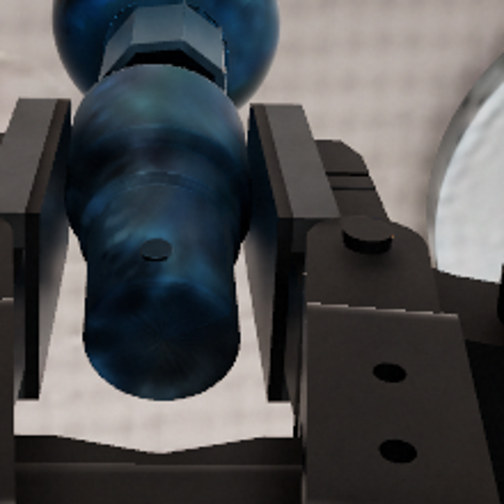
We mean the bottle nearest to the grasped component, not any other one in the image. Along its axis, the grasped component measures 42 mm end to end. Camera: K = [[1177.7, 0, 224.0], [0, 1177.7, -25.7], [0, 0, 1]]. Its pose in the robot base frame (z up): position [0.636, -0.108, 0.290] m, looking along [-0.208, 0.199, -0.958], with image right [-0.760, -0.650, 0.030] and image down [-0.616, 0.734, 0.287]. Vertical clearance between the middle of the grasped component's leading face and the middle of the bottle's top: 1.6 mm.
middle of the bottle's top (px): (163, 102)
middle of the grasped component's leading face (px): (158, 136)
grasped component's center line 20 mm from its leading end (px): (156, 221)
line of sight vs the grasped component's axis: 32 degrees
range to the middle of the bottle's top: 16.8 cm
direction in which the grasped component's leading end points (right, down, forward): [-0.03, -0.41, 0.91]
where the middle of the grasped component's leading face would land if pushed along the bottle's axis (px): (159, 131)
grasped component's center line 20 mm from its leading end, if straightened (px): (155, 203)

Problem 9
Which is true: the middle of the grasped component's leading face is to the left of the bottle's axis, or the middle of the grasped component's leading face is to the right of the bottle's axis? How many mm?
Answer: 0 mm

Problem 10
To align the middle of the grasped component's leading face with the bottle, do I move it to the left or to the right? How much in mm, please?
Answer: 0 mm

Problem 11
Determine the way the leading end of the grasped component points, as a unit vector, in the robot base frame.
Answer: [0.09, -0.10, -0.99]

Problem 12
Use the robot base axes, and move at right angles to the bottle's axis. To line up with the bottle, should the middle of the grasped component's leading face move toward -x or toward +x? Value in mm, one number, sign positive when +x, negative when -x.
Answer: 2

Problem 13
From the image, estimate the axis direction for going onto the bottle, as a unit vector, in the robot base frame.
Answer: [0.00, 0.00, -1.00]

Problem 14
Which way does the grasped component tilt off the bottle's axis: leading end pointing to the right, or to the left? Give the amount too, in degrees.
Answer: 1 degree left

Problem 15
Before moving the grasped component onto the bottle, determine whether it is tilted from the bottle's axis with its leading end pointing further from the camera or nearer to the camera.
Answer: nearer

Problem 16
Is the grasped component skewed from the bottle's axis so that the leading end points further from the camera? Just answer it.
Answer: no

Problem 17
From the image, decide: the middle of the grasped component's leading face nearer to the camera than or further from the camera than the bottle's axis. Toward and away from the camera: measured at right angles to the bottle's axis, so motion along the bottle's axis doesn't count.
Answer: further

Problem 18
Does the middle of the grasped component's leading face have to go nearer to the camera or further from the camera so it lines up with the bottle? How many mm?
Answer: 5 mm nearer

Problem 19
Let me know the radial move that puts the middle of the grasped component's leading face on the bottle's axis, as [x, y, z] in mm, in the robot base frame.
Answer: [2.4, -3.9, 0.0]
